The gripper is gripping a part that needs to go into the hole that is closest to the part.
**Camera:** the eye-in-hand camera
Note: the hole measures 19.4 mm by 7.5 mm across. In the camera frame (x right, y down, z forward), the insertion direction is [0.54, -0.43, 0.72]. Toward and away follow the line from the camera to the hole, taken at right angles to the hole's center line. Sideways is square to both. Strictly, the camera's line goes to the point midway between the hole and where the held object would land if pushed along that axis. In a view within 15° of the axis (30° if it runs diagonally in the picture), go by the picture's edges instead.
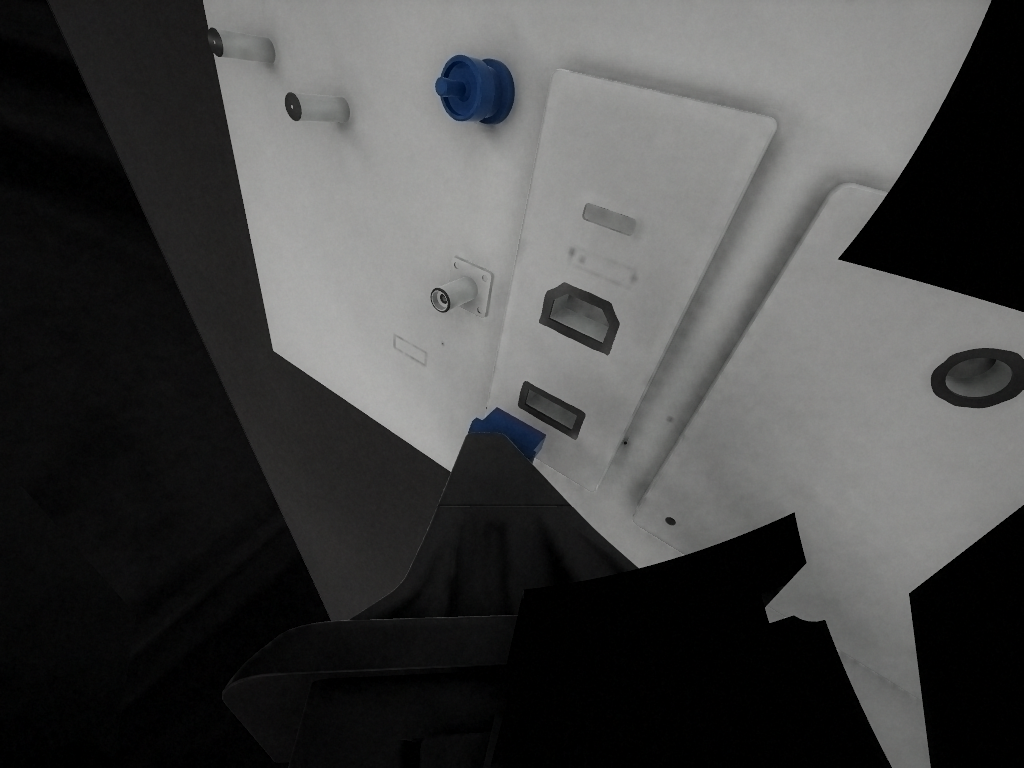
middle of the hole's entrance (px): (549,409)
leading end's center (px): (519,427)
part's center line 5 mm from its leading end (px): (510,436)
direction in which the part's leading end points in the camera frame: [0.51, -0.45, 0.73]
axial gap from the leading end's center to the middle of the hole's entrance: 16 mm
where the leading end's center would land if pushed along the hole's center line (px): (543,404)
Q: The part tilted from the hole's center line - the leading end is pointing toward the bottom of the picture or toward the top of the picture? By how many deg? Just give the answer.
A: up, 1.9°
